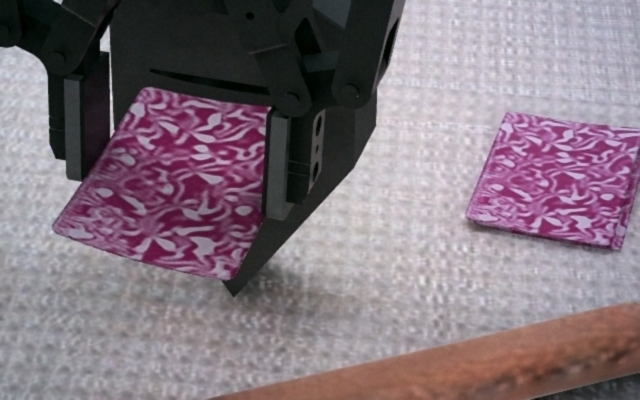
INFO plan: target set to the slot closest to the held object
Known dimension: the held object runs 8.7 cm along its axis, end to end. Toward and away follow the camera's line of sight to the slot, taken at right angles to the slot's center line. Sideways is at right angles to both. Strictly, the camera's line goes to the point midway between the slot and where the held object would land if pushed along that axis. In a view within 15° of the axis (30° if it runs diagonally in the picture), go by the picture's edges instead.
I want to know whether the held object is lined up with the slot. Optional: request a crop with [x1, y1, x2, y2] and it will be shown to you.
[70, 0, 410, 340]
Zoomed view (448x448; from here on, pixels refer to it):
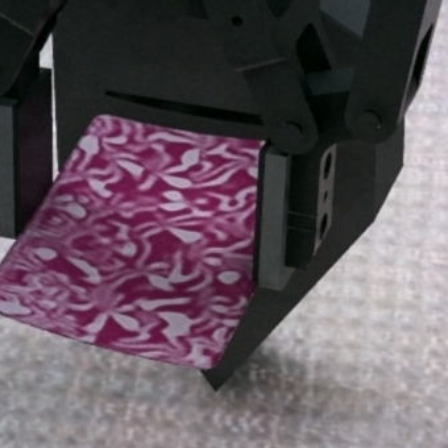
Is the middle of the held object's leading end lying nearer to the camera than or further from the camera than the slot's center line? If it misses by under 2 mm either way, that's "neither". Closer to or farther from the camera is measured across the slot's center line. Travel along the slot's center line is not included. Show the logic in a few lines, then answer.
Leading end at (206, 130), slot at (212, 113)
Gap along the axis ≈ 17.8 mm
Pushed straight in, it lands at (227, 97)
Its miss has a component of 21.0 px nearer to the camera
Scale that way ≈ 3.24 px/mm
Offset = 21.0 / 3.24 = 6.5 mm
=> Nearer
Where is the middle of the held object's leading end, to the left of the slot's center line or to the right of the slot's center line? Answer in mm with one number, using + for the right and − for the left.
1.1
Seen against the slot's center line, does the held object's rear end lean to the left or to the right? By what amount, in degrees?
3 degrees right
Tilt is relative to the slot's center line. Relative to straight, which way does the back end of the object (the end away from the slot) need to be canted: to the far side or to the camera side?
Camera side
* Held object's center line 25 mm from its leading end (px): (175, 188)
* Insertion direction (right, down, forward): [0.27, -0.51, 0.82]
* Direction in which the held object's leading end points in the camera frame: [0.26, -0.59, 0.76]
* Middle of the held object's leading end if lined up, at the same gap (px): (190, 146)
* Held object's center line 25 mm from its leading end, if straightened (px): (174, 179)
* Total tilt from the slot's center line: 6 degrees
